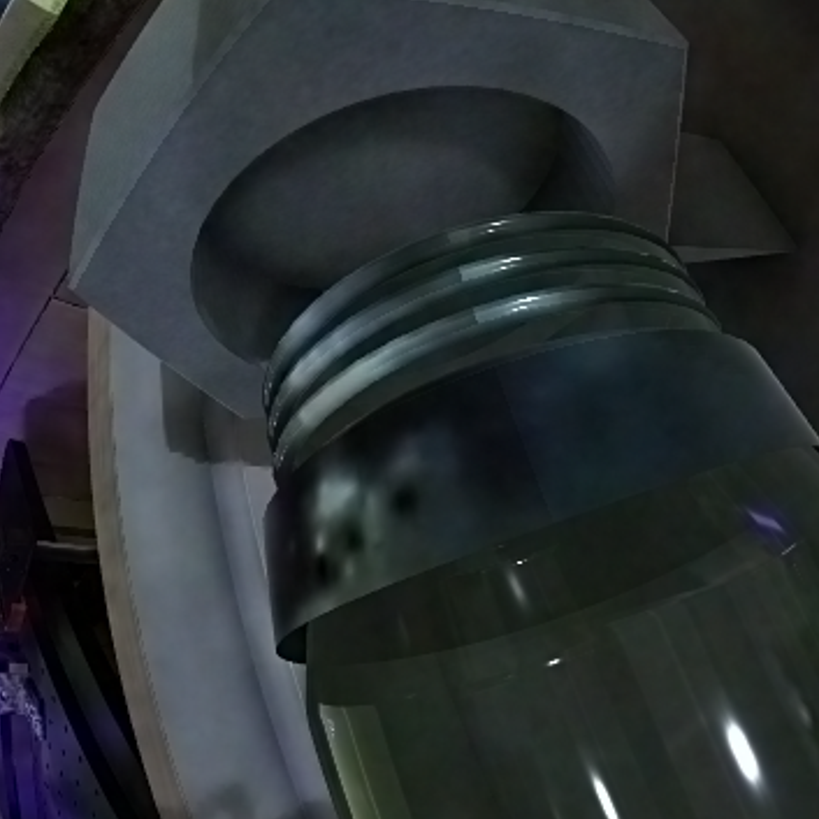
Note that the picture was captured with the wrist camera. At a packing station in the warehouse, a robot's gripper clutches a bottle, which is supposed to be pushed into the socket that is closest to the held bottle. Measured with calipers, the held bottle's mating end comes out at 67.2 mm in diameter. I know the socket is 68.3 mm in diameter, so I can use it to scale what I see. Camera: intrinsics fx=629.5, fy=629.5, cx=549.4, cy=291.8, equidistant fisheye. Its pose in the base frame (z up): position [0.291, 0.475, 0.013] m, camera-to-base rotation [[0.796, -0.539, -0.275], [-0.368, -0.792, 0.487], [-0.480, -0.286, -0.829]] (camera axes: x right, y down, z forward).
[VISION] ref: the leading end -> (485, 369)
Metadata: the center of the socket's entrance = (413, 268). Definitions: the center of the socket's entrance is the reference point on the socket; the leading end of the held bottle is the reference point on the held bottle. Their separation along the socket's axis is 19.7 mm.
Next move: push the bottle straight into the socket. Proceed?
Not yet. Swing the bottle's tail end 4° away from the camera, pivoting on its leading end. Shift the bottle 5.0 mm left and 1.0 mm toward the camera. Then push it straight in.

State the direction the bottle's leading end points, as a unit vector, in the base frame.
[-0.01, 1.00, -0.07]

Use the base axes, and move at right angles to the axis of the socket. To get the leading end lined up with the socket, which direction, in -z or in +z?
+z

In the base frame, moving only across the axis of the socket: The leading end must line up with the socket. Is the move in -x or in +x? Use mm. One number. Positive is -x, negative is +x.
3.9

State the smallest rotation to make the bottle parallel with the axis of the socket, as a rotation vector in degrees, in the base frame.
[4, 0, -1]
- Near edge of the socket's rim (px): (353, 103)
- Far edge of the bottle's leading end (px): (509, 446)
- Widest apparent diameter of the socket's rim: 438 px
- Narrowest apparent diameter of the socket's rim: 273 px
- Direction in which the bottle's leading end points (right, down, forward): [-0.34, -0.77, 0.55]
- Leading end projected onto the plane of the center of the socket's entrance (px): (445, 261)
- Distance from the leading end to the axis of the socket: 5.1 mm
